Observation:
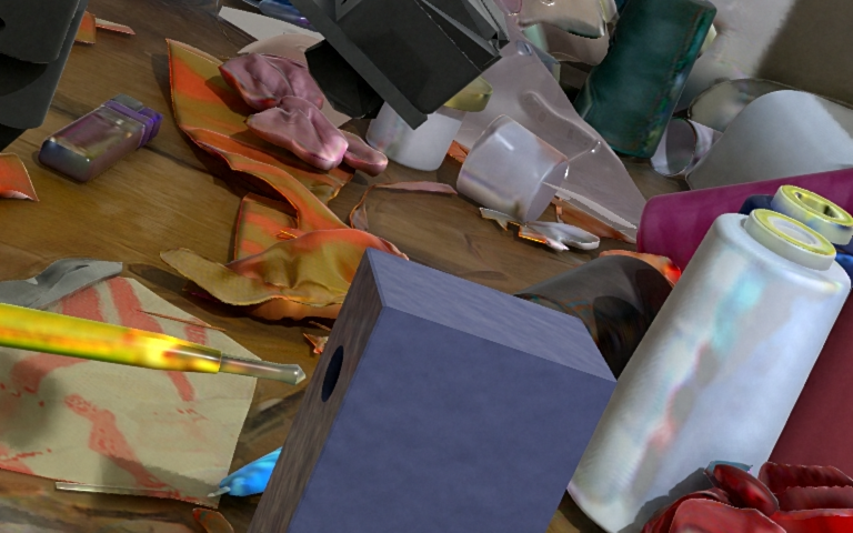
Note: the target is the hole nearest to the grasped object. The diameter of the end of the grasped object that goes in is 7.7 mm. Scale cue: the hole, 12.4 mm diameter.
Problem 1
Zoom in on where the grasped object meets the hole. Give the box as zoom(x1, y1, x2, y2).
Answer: zoom(170, 300, 360, 490)
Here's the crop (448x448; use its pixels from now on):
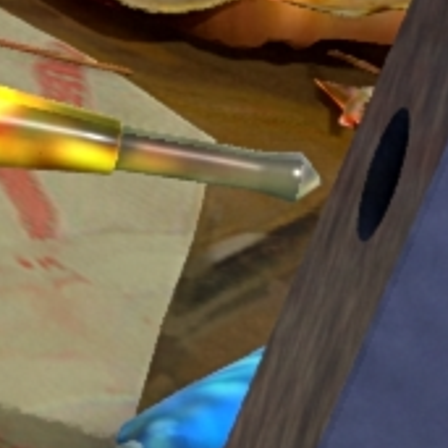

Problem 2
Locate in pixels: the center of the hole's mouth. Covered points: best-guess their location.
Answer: (383, 174)

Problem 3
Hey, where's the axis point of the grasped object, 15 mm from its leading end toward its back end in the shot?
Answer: (155, 153)

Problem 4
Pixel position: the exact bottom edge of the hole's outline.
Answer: (361, 242)

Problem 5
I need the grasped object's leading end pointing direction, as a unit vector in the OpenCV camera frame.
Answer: [0.97, 0.18, 0.18]

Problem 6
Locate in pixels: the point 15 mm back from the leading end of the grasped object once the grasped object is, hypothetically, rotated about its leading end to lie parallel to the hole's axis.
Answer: (162, 131)

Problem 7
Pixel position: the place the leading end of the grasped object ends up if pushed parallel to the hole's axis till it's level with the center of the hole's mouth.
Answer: (371, 197)

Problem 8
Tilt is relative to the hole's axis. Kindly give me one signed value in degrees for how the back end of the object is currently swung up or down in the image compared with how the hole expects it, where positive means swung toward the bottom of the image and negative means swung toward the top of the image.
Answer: +8°

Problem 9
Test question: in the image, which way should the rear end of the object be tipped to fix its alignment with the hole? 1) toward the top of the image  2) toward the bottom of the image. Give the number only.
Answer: 1

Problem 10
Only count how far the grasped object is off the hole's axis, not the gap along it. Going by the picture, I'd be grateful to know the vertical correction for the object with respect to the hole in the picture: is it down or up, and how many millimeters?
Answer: Up, 2.3 mm

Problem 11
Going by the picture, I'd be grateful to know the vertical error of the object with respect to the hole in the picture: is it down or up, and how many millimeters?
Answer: Down, 2.3 mm

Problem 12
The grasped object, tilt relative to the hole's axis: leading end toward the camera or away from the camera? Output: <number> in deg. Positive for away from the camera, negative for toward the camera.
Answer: -5

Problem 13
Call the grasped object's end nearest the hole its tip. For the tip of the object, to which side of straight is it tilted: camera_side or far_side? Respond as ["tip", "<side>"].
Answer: ["tip", "camera_side"]
